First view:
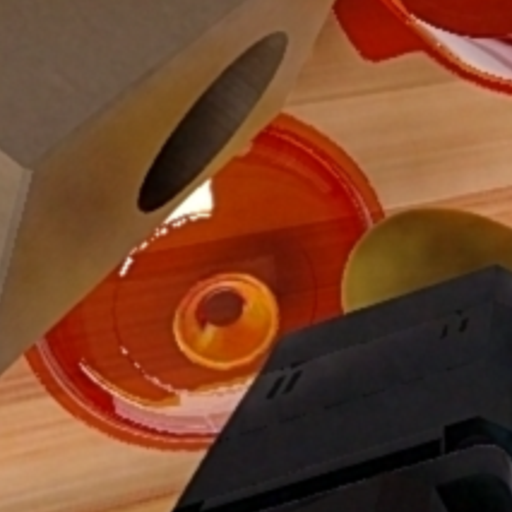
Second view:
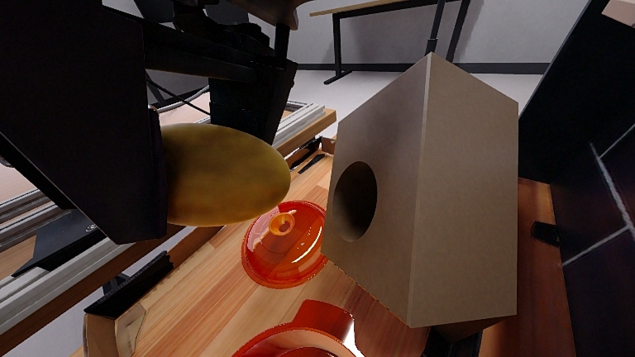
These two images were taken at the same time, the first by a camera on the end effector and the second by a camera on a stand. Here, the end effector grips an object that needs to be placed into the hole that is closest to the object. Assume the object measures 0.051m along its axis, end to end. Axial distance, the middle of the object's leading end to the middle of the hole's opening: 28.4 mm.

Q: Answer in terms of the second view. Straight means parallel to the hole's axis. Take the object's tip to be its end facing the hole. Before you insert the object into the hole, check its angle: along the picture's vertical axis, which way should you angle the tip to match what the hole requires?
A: Down
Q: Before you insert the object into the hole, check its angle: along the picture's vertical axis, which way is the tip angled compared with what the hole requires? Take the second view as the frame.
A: Up
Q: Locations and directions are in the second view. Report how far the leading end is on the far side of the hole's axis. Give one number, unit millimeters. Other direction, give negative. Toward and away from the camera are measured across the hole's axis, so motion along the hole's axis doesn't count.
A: -3
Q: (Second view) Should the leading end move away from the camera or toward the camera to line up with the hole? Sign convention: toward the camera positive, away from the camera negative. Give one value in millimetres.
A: -3
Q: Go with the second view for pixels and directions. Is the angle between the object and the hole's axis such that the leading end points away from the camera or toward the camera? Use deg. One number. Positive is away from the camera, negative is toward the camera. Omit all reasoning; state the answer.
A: -6.8
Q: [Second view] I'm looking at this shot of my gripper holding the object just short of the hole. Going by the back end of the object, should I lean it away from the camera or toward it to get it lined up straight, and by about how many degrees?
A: Toward the camera, 6.8°
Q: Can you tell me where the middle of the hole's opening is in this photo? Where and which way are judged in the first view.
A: (213, 123)
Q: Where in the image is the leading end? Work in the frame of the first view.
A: (359, 240)
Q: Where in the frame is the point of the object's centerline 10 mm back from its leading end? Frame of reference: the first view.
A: (413, 281)
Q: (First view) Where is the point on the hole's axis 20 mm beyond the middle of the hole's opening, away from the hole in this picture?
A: (318, 205)
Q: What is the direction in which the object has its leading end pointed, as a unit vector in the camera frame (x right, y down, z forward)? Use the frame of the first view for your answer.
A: [-0.78, -0.61, -0.10]
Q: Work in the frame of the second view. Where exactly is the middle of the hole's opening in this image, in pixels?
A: (350, 199)
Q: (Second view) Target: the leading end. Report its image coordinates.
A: (290, 180)
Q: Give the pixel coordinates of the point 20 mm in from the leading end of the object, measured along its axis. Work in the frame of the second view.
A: (232, 177)
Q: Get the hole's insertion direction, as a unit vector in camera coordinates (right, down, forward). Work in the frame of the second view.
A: [0.92, 0.18, 0.34]
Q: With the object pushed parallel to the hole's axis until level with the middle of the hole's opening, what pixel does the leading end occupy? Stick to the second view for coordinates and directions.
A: (355, 192)
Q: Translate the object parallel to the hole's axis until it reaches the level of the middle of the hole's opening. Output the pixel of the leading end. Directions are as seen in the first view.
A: (206, 121)
